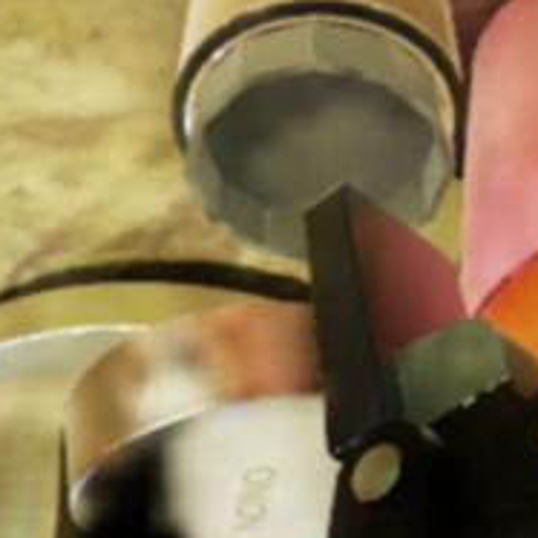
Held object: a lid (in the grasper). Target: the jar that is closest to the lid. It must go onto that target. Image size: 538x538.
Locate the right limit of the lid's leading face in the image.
(404, 386)
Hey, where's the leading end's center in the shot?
(237, 409)
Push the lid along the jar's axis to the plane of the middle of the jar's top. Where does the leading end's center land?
(251, 226)
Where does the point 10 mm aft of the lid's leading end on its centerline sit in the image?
(250, 479)
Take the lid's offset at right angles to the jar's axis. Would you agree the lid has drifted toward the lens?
No
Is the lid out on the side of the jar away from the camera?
Yes
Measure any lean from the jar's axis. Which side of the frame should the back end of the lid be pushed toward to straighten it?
Left
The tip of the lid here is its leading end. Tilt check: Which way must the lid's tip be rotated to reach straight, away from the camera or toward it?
The tip must be rotated 2° away from the camera.
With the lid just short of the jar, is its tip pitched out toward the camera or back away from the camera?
Out toward the camera
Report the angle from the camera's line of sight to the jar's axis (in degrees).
43°
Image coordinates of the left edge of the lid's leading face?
(65, 431)
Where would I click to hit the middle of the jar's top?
(318, 171)
